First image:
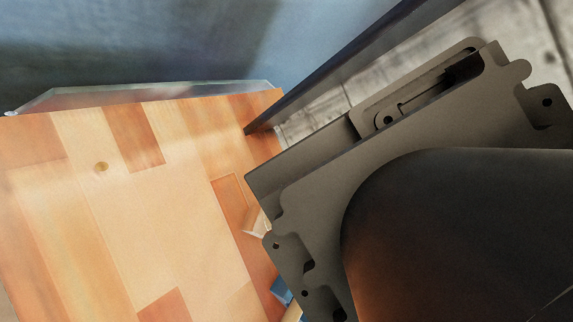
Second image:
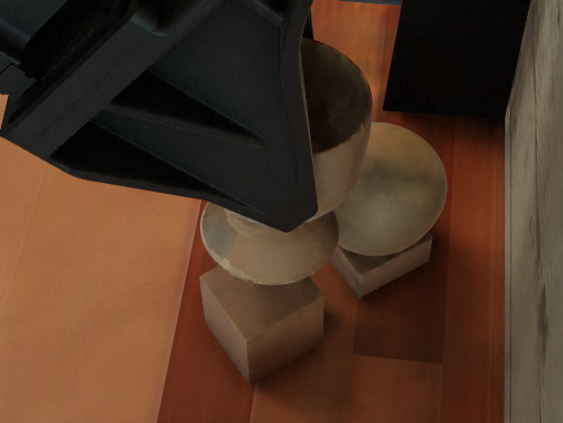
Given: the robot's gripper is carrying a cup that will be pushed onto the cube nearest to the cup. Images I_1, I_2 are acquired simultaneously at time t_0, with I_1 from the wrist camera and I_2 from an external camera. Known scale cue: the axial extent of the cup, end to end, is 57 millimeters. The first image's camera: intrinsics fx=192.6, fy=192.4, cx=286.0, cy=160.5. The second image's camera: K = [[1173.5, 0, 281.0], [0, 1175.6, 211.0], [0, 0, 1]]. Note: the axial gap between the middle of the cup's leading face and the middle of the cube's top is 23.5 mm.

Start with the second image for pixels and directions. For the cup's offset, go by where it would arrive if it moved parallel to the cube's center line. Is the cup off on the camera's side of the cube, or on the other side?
the other side
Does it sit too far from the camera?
Yes.
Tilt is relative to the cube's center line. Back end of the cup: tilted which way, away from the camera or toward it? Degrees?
Away from the camera, 5°
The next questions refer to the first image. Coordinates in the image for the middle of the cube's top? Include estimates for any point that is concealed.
(268, 222)
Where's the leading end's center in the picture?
(280, 217)
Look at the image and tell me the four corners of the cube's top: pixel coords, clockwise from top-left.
(262, 203), (283, 214), (273, 241), (251, 231)
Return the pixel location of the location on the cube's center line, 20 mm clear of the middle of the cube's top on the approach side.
(278, 222)
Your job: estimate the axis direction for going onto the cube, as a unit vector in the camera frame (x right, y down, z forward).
[-0.58, 0.23, 0.78]
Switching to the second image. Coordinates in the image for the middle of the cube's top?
(260, 285)
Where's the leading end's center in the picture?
(269, 232)
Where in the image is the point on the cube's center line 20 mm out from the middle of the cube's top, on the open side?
(258, 250)
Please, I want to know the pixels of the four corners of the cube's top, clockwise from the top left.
(197, 274), (276, 232), (324, 296), (244, 341)
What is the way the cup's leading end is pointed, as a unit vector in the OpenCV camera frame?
[-0.07, 0.65, 0.76]
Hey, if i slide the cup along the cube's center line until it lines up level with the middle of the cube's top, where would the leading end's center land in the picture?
(271, 273)
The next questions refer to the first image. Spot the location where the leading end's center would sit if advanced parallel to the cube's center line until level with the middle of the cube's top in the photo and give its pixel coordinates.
(268, 217)
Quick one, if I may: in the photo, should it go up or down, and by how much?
Down, 5 mm
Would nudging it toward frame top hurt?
Yes
